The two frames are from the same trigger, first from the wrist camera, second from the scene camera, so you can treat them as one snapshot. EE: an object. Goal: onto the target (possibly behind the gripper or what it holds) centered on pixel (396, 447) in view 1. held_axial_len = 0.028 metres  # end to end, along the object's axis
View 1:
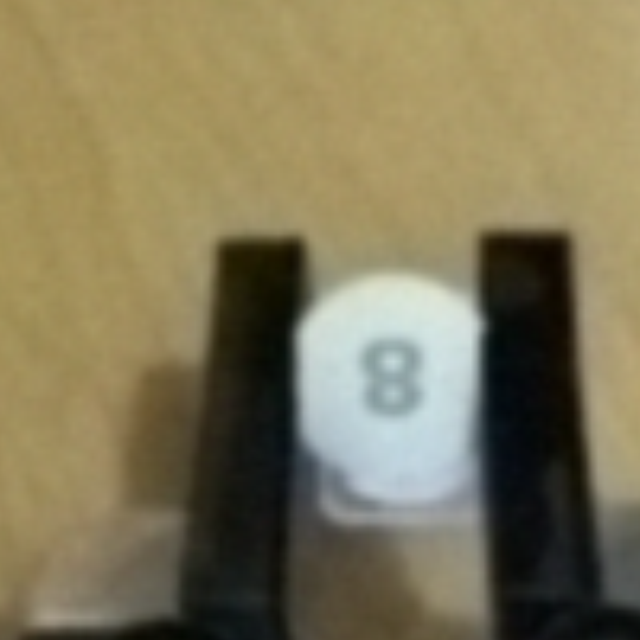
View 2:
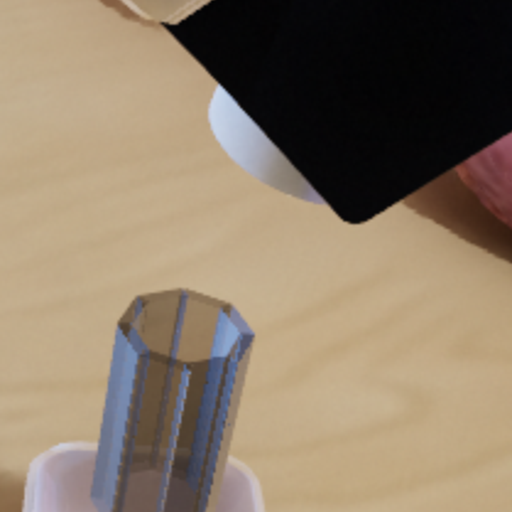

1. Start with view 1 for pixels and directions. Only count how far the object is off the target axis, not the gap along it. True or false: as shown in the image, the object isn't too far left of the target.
True

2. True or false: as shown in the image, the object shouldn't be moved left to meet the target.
False

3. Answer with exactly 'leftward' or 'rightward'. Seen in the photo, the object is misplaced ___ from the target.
rightward

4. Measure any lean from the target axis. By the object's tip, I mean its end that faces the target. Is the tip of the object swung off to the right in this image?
No.

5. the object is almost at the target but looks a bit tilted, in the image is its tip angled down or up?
its tip is angled down.

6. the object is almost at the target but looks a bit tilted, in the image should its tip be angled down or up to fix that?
its tip should be angled up.

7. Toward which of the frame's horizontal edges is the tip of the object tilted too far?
Toward the bottom edge

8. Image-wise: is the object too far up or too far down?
Too far up

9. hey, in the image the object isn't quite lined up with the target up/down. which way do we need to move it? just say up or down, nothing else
down

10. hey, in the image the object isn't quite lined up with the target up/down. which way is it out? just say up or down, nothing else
up
